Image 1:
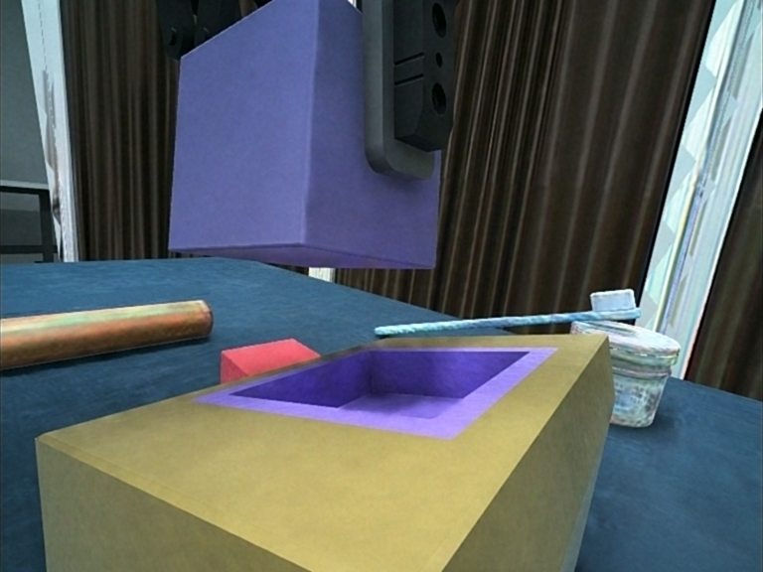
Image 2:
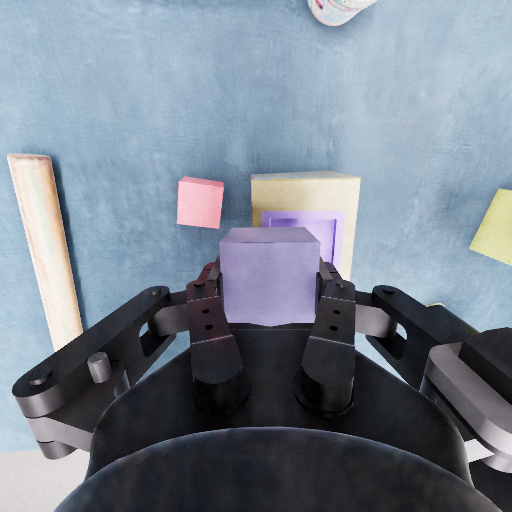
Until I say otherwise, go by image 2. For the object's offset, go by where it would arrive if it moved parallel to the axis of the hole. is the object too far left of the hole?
yes

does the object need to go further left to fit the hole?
no

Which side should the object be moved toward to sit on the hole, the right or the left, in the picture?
right

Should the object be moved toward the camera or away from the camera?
toward the camera

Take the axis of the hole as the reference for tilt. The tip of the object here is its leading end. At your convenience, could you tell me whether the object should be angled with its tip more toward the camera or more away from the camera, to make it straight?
Toward

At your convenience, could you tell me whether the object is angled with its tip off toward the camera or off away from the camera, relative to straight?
Away

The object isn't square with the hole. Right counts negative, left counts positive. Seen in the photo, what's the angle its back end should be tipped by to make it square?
7°
